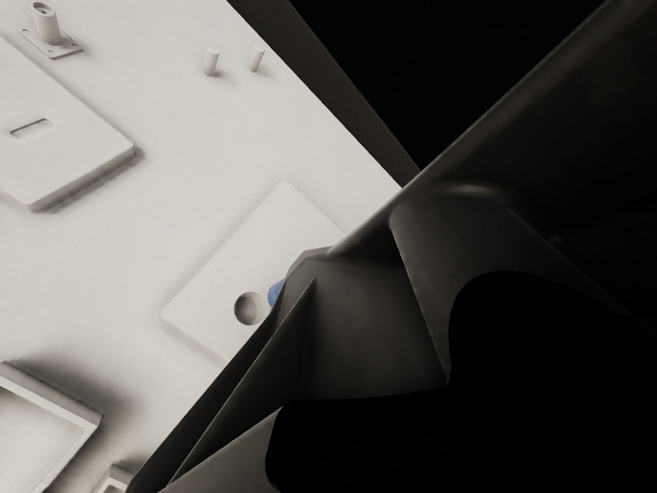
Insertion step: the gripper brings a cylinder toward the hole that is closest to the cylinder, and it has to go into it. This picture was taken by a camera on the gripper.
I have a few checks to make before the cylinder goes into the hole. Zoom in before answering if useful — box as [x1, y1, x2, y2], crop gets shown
[220, 240, 350, 370]
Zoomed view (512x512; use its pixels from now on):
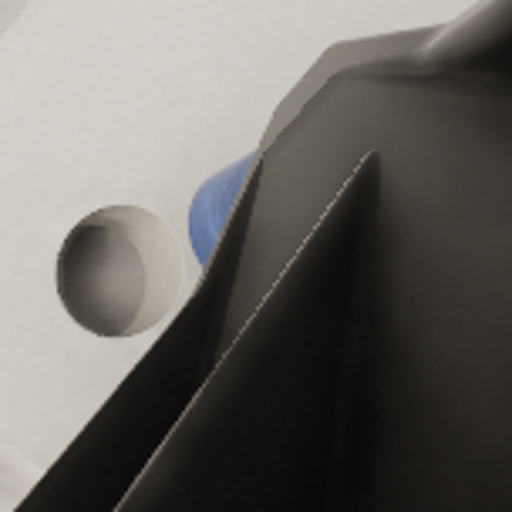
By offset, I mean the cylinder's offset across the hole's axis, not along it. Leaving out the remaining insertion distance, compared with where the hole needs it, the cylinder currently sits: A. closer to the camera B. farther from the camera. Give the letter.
B
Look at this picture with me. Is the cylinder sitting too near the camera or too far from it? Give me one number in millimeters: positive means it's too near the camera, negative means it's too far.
-11.4 mm
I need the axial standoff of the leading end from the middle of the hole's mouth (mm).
13.6
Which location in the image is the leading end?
(244, 229)
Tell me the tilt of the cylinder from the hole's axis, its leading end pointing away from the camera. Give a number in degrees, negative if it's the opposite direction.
1
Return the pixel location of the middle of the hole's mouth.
(122, 269)
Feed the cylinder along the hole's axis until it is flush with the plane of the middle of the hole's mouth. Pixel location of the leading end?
(203, 246)
